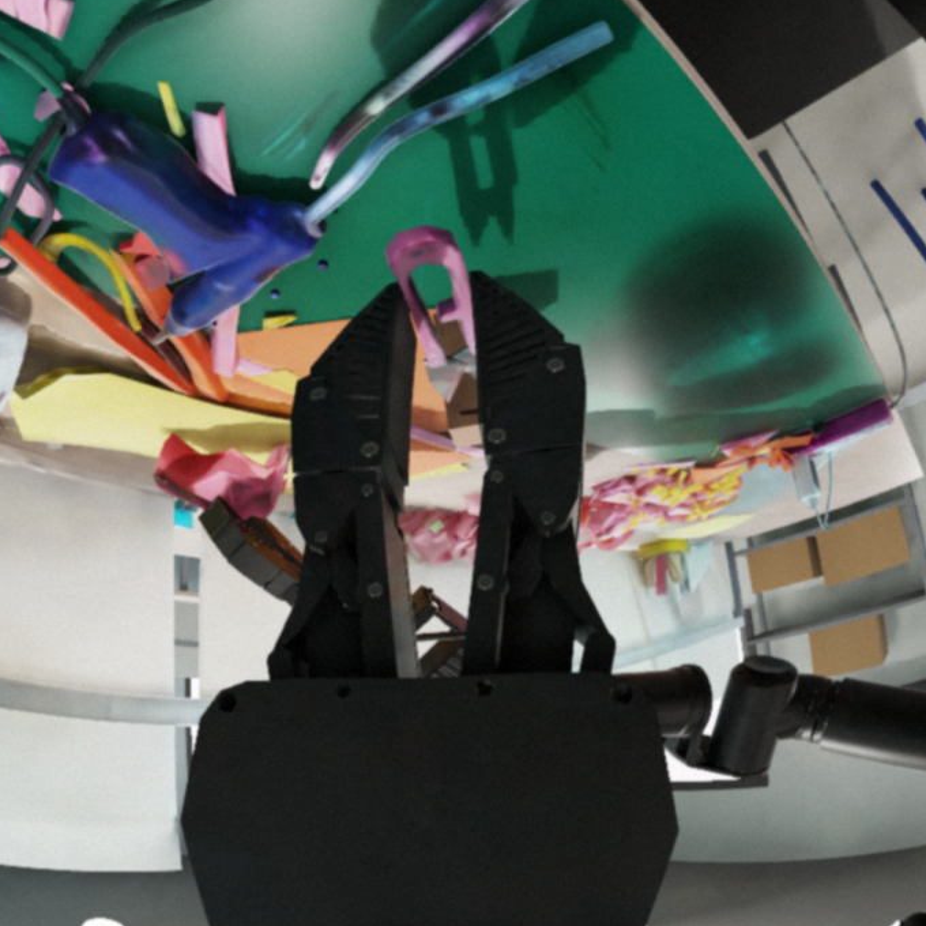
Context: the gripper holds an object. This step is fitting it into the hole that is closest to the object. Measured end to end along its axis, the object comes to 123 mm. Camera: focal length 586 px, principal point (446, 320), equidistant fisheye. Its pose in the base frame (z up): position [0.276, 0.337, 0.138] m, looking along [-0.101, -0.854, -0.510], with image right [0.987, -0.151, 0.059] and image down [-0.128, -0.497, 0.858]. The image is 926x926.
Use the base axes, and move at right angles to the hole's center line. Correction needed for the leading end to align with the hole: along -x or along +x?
+x
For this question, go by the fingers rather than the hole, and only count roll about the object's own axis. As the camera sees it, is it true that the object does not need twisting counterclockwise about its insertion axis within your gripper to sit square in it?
Yes
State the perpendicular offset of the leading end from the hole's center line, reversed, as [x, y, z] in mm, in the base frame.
[6.6, 0.1, -1.5]
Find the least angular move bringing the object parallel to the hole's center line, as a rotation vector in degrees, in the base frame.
[0, 0, 0]
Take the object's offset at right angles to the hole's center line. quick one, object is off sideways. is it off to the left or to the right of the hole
to the left
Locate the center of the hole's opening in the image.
(486, 410)
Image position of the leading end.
(467, 395)
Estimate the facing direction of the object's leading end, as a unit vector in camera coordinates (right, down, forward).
[0.17, 0.50, 0.85]
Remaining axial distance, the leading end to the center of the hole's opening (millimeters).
25.9 mm
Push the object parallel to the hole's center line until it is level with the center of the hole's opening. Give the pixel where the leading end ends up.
(473, 414)
